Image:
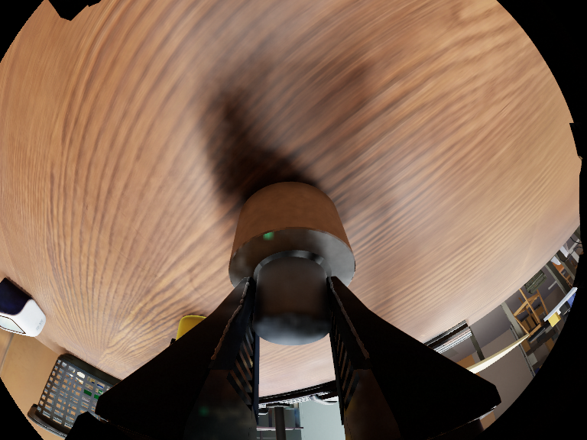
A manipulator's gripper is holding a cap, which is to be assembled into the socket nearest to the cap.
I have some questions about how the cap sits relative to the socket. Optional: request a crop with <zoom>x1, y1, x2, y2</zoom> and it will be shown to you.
<zoom>220, 240, 360, 380</zoom>
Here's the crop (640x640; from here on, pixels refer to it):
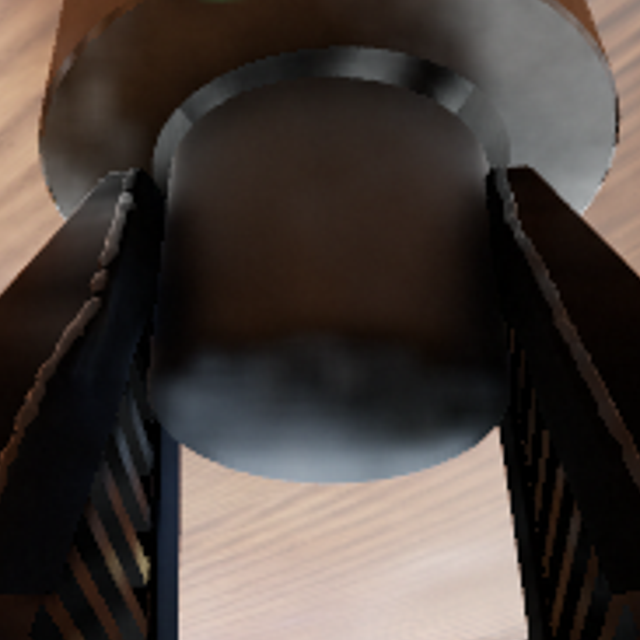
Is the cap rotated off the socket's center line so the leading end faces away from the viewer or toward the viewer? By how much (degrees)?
1 degree away
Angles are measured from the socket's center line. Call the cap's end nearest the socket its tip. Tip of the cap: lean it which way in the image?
Left
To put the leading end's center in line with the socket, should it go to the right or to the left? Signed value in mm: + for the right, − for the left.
0
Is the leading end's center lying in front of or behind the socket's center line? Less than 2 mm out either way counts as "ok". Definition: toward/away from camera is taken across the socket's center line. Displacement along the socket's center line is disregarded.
ok
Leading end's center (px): (329, 188)
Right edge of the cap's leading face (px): (488, 181)
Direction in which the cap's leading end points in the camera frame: [0.00, -0.58, 0.81]
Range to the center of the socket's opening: 10.9 cm
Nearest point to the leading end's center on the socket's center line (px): (333, 190)
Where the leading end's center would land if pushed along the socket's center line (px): (328, 174)
